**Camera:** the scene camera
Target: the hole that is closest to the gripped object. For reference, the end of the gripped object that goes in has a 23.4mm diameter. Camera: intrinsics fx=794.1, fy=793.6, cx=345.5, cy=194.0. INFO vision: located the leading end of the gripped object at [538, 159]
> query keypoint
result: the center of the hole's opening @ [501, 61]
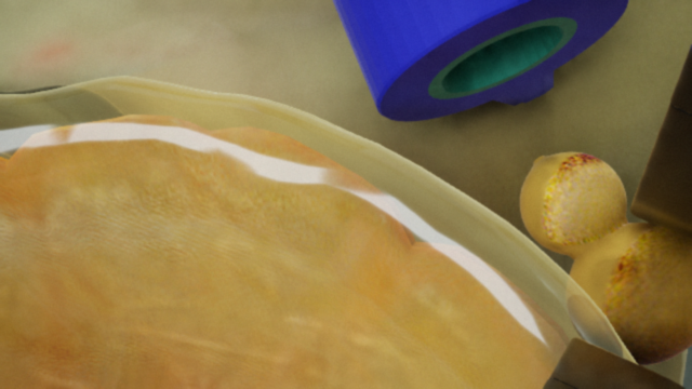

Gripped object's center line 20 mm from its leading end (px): [604, 246]
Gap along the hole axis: 21 mm
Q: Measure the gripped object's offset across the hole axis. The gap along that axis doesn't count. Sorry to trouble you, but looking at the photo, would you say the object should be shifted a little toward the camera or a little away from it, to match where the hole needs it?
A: away
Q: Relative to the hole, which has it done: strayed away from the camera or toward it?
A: toward
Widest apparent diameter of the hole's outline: 134 px
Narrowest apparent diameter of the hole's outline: 37 px
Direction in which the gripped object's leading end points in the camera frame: [-0.52, -0.80, 0.30]
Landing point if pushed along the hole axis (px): [493, 59]
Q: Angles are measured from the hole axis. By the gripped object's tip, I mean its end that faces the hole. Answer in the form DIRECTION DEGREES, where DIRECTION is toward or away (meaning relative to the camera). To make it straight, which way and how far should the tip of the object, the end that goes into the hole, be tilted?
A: toward 3
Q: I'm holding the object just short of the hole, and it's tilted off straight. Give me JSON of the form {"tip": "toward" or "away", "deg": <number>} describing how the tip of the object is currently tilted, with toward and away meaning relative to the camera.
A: {"tip": "away", "deg": 3}
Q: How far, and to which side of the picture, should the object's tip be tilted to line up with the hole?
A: 12° to the right
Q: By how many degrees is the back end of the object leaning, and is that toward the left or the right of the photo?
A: 12°, toward the right.
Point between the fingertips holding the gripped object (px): [625, 278]
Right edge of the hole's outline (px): [563, 31]
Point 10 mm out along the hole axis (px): [522, 106]
